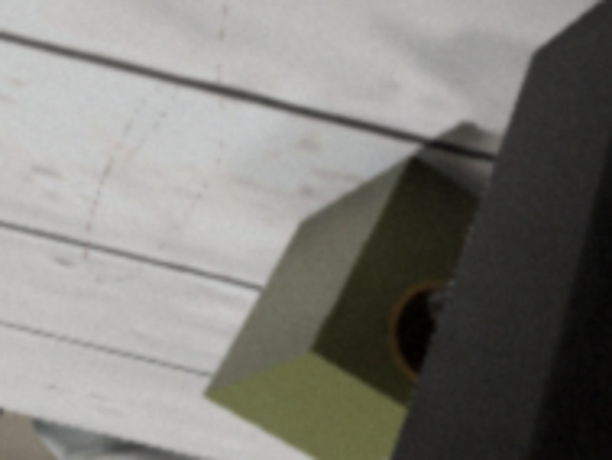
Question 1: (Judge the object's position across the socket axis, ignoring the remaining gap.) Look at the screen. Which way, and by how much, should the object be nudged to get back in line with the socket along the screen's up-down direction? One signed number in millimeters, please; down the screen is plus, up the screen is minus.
+3.8 mm
